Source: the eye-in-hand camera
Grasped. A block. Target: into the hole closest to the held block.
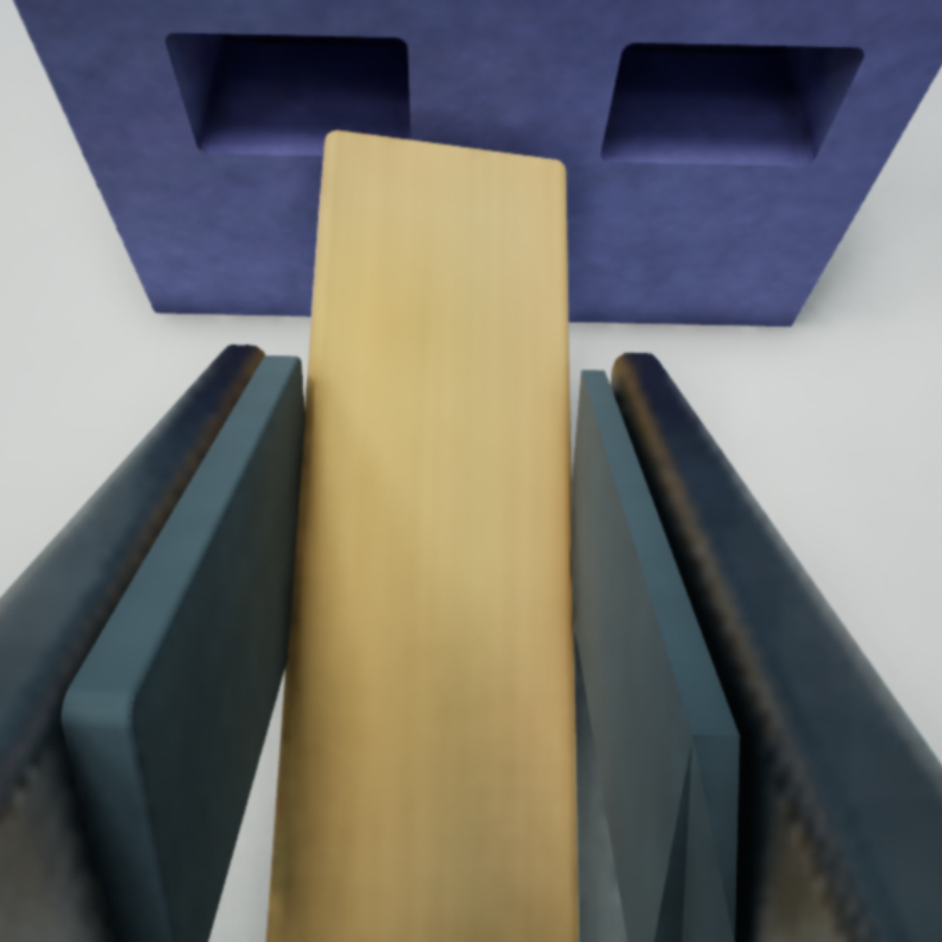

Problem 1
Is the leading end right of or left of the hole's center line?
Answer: Right

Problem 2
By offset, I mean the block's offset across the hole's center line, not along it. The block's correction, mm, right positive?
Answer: -16.4 mm

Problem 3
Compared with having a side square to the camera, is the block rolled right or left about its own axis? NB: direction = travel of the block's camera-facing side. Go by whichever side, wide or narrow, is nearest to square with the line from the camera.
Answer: Right

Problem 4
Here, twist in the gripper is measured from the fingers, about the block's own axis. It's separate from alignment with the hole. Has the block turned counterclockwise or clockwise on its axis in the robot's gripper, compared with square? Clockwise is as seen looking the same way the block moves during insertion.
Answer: Clockwise

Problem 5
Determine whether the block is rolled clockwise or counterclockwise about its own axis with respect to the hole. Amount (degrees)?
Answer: Clockwise, 10 degrees

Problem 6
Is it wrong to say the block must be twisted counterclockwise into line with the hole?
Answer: No

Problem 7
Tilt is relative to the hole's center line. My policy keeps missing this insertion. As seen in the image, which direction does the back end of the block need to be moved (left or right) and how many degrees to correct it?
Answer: Left, 2 degrees

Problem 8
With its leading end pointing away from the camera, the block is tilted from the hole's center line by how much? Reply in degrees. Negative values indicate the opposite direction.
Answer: -13

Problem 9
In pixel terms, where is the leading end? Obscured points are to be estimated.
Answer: x=437, y=182

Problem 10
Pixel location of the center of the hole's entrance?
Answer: x=295, y=99

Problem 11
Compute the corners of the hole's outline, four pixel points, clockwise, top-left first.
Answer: x=162, y=32, x=407, y=37, x=411, y=157, x=199, y=153

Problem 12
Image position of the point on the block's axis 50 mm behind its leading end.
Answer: x=423, y=658

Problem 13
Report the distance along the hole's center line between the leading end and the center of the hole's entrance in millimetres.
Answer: 12.5 mm

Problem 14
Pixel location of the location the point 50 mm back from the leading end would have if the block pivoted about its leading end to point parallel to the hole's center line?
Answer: x=422, y=635

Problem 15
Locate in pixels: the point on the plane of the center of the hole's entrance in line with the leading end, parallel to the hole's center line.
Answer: x=440, y=103
